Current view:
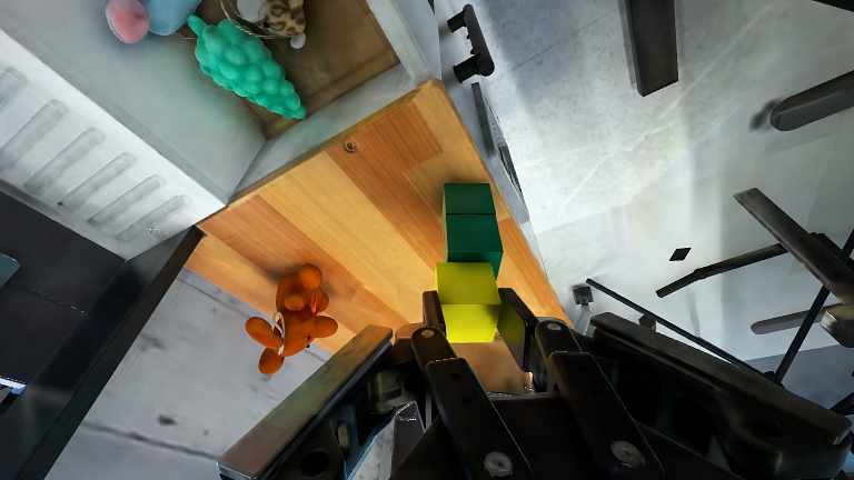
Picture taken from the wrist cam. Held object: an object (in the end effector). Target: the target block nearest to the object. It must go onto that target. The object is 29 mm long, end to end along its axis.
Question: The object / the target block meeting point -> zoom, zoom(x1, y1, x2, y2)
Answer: zoom(390, 220, 530, 360)
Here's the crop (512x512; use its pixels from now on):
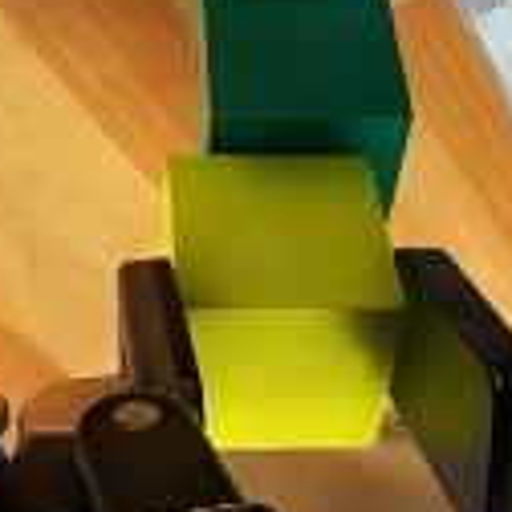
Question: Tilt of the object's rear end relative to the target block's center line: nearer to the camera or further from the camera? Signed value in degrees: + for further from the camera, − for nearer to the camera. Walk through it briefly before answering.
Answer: Leading end at (258, 226)
20 mm back along its center line: (273, 328)
If it were straight, that would be at (268, 342)
The difference has a component of 11.7 px nearer to the camera
At about 3.94 px/mm, that's 11.7 / 3.94 = 3.0 mm
Its rear end leans asin(3.0 / 20) = 9° that way, so its leading end points further from the camera
Answer: -9
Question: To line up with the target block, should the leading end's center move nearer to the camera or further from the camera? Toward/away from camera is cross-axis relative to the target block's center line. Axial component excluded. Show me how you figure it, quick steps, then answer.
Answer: Leading end at (258, 226), target block at (302, 182)
Gap along the axis ≈ 4.2 mm
Pushed straight on, it lands at (256, 204)
Its miss has a component of 17.9 px further from the camera
Scale that way ≈ 4.14 px/mm
Offset = 17.9 / 4.14 = 4.3 mm
Answer: nearer
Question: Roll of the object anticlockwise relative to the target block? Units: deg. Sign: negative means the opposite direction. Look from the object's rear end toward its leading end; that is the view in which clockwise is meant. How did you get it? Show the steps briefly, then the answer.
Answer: Across its leading end, its midline runs from (161, 226) to (354, 227)
Matched to the target block, that would run from (161, 228) to (355, 225)
So it's rolled about 2° clockwise
Answer: -2
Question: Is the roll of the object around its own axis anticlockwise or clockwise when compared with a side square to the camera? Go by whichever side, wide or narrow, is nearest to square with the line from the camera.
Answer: clockwise
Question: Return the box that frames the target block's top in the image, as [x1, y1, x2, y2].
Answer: [200, 116, 416, 241]
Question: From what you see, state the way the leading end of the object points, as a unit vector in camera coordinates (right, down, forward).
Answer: [-0.03, -0.60, 0.80]
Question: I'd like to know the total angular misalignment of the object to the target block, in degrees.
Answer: 9°
